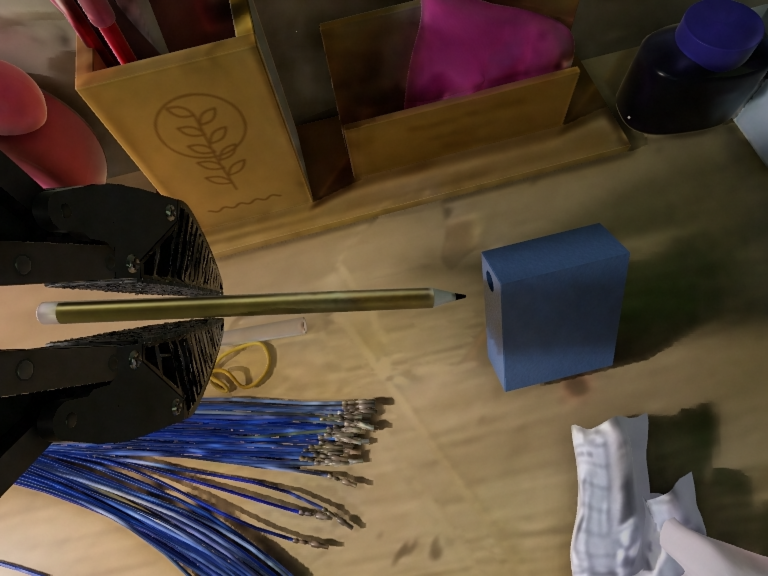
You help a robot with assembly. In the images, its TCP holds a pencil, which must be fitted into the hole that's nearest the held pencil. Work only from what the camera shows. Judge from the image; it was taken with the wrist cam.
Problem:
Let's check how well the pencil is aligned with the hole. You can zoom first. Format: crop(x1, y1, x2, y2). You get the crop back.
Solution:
crop(380, 240, 520, 380)
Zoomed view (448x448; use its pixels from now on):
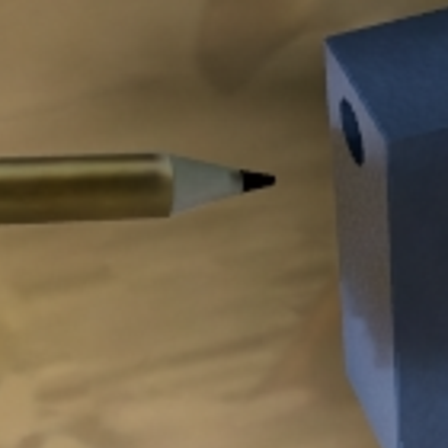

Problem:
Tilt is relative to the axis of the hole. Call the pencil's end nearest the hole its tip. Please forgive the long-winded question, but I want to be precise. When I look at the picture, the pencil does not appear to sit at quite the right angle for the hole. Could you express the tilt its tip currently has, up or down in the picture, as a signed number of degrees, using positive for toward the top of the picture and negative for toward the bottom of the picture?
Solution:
-11°

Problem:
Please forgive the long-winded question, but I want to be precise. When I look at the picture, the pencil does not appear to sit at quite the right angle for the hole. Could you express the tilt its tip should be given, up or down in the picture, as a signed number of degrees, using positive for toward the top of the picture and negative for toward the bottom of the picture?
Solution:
+11°

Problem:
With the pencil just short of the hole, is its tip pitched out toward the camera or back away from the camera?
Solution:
Back away from the camera

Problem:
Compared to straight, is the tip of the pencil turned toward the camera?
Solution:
No

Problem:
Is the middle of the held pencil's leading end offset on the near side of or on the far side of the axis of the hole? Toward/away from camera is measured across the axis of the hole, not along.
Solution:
near side

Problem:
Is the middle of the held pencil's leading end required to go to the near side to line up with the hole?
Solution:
no
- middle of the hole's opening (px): (351, 132)
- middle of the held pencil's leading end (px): (277, 180)
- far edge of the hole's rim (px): (343, 134)
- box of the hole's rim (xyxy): [340, 97, 363, 166]
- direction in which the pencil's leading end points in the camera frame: [0.99, -0.04, 0.11]
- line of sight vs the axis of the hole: 77°
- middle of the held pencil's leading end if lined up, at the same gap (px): (263, 153)
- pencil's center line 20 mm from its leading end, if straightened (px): (126, 217)
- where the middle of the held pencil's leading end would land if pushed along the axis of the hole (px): (366, 157)
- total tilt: 13°
